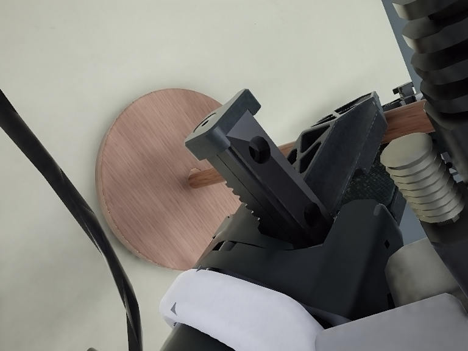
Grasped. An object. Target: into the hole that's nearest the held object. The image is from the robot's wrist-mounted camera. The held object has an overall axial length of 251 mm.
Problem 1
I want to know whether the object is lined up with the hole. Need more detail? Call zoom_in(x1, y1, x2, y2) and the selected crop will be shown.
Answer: zoom_in(150, 120, 250, 220)
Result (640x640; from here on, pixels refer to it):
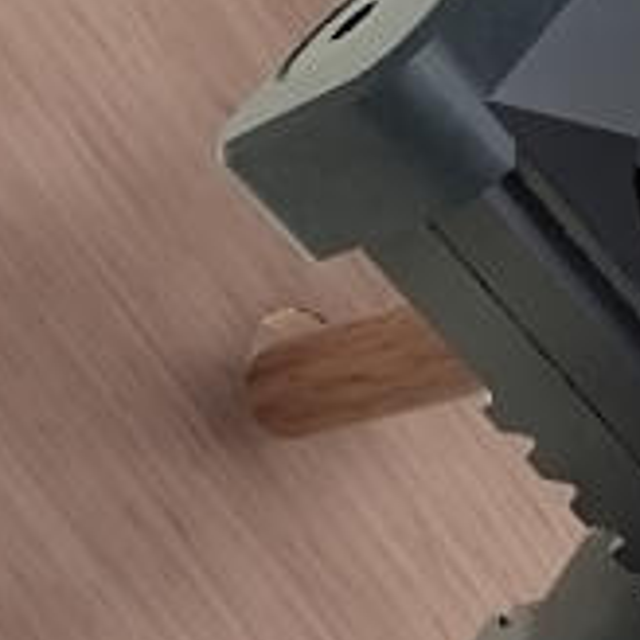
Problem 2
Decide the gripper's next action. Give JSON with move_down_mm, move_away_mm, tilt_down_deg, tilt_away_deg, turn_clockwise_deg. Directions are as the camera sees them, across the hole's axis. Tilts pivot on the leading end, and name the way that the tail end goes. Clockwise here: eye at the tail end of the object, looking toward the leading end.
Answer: {"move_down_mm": -3.5, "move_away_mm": 8.2, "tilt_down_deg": 0, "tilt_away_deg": 1, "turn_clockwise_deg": 0}
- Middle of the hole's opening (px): [298, 358]
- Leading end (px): [286, 391]
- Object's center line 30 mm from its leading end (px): [426, 352]
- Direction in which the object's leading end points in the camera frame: [-0.60, 0.15, 0.79]
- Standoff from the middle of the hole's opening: 8 mm
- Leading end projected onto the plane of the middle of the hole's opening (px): [251, 401]
